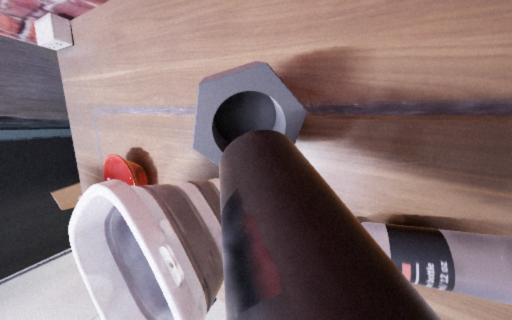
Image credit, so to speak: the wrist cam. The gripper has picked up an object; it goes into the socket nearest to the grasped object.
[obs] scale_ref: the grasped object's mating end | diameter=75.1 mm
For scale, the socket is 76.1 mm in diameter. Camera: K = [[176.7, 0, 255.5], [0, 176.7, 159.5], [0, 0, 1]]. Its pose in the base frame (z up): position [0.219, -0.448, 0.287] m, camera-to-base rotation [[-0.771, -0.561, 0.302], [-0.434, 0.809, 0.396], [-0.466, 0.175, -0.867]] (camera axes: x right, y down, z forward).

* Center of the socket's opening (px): [250, 130]
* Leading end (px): [257, 162]
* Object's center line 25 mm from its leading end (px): [265, 181]
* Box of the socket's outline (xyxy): [212, 90, 285, 161]
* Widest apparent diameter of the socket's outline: 74 px
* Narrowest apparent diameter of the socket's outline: 70 px
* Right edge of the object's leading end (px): [293, 149]
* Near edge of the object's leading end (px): [247, 131]
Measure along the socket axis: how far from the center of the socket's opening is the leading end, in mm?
Unclear from this far: probably 28 to 47 mm. A closer look would settle it.
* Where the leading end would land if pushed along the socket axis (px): [252, 145]
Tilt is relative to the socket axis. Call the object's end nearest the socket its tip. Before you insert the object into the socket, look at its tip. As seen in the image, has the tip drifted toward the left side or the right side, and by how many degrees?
The left side, 2 degrees
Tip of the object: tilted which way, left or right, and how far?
2° to the left
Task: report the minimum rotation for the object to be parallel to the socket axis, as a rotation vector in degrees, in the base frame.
[5, 9, 4]
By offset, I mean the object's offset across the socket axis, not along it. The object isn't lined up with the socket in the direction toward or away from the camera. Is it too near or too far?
Too far
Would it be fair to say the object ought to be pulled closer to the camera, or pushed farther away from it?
pulled
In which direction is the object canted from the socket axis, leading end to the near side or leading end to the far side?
Near side
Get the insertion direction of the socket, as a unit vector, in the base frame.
[0.66, 0.00, -0.75]
